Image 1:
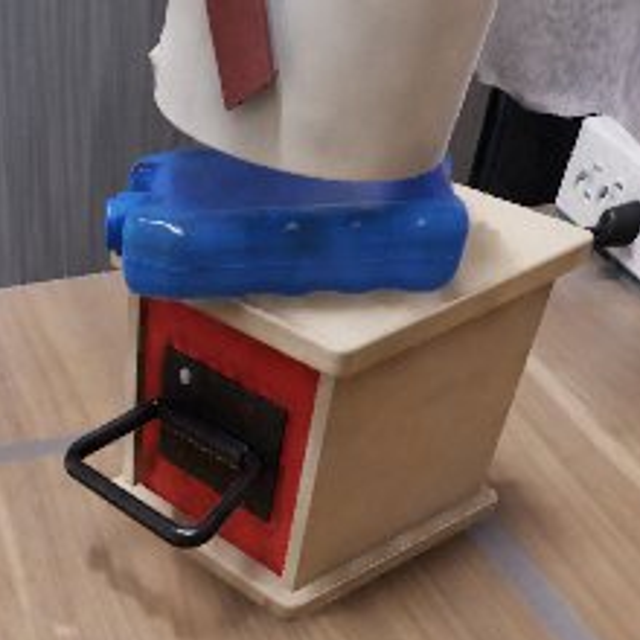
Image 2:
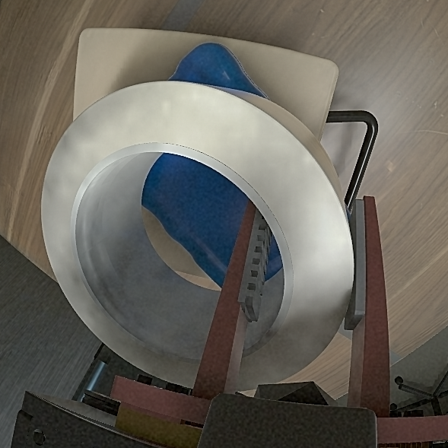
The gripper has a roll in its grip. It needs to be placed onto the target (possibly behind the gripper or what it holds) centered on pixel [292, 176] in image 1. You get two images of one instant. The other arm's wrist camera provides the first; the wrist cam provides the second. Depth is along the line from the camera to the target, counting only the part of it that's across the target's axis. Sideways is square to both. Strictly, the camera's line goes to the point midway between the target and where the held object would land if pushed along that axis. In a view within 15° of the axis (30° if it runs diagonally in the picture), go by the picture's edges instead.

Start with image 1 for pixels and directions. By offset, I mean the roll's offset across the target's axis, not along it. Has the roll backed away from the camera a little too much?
Yes
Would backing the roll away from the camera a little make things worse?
Yes
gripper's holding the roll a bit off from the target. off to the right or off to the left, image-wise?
to the left
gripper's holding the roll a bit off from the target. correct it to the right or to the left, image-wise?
to the right
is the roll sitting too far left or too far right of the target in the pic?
too far left
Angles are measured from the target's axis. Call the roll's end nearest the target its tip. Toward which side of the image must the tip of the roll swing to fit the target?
Right
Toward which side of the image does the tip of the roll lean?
Left
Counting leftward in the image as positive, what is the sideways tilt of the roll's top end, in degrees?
-9°
